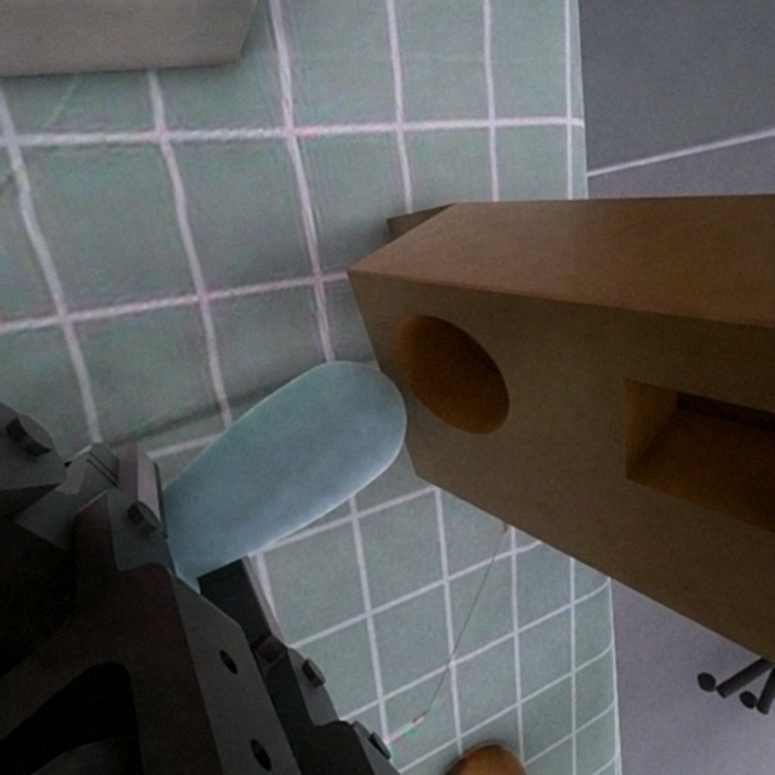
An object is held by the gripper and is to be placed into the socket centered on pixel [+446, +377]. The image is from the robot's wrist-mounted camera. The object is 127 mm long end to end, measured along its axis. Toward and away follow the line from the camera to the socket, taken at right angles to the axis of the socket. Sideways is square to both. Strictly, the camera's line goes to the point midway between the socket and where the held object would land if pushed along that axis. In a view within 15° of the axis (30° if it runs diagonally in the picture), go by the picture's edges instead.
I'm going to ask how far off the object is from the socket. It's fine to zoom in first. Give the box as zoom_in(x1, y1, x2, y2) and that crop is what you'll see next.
zoom_in(80, 190, 550, 660)
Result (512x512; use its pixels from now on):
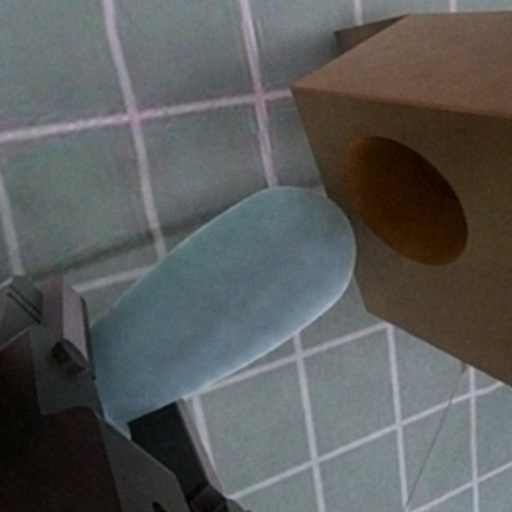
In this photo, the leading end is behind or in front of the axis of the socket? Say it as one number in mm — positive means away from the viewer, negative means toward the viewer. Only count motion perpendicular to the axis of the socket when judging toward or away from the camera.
20.3
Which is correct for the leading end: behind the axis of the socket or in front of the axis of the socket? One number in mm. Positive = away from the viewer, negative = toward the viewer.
20.3
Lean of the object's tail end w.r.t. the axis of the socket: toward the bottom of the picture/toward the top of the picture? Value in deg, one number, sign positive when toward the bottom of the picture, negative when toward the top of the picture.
-4
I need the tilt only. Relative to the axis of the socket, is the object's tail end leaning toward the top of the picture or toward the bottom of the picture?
Up
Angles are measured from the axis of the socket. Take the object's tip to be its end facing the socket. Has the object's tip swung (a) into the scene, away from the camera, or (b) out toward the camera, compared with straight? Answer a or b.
b
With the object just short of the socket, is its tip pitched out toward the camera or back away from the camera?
Out toward the camera
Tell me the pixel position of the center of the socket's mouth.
(399, 204)
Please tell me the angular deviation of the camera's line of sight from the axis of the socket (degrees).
56
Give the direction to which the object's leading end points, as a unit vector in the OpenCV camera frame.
[0.76, -0.53, 0.37]
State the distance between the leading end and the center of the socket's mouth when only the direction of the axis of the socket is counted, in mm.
1.6
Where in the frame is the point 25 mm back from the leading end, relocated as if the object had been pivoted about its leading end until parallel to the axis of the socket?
(260, 280)
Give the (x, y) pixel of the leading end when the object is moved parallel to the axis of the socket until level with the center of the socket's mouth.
(344, 212)
